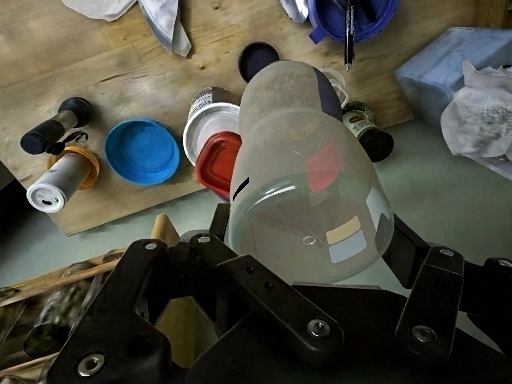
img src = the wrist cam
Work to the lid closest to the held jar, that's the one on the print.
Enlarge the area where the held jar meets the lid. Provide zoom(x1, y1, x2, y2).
zoom(210, 0, 460, 250)
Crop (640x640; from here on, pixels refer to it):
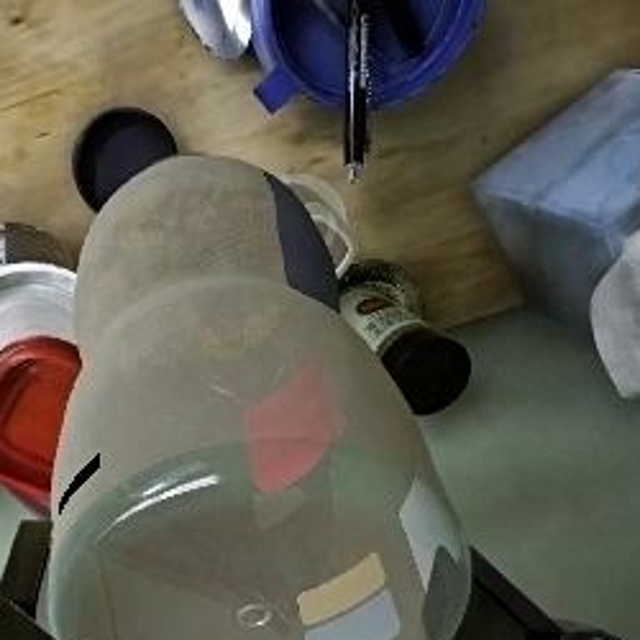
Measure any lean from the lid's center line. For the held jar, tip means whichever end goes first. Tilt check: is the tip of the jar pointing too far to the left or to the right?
right
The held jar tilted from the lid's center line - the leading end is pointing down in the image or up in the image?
up
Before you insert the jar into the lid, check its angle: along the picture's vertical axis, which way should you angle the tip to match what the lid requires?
Down
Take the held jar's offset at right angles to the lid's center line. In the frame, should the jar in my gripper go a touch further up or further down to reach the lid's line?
down
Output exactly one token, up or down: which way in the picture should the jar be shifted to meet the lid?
down
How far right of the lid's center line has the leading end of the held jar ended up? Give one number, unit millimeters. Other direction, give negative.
-5
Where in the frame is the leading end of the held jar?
(189, 230)
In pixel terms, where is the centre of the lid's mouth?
(126, 167)
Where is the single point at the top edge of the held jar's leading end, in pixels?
(194, 152)
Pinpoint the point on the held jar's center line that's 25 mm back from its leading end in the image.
(193, 259)
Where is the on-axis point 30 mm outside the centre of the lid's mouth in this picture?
(134, 175)
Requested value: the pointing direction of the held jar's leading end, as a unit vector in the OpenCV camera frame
[0.01, -0.67, 0.74]
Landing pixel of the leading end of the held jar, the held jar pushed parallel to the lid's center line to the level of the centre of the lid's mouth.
(119, 161)
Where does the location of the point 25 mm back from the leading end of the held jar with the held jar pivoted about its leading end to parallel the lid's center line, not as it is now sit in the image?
(204, 245)
